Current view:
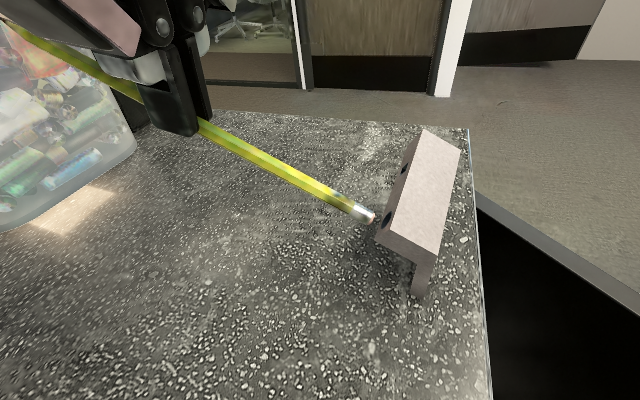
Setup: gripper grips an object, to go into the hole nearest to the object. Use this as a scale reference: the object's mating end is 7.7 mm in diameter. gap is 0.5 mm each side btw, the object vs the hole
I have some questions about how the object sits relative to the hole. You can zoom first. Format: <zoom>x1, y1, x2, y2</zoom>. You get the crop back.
<zoom>310, 180, 410, 280</zoom>
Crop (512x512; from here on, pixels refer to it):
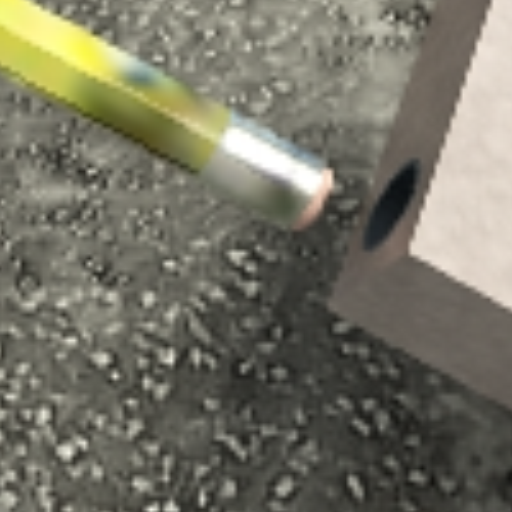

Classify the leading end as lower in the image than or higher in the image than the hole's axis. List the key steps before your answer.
Leading end at (319, 199), hole at (391, 205)
Gap along the axis ≈ 6.4 mm
Pushed straight in, it lands at (378, 231)
Its miss has a component of 29.7 px toward the bottom of the picture
Scale that way ≈ 10.56 px/mm
Offset = 29.7 / 10.56 = 2.8 mm
So: Lower

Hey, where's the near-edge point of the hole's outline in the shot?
(403, 211)

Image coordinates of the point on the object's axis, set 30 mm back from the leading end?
(39, 47)

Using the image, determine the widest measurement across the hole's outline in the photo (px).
92 px

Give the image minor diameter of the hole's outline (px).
26 px
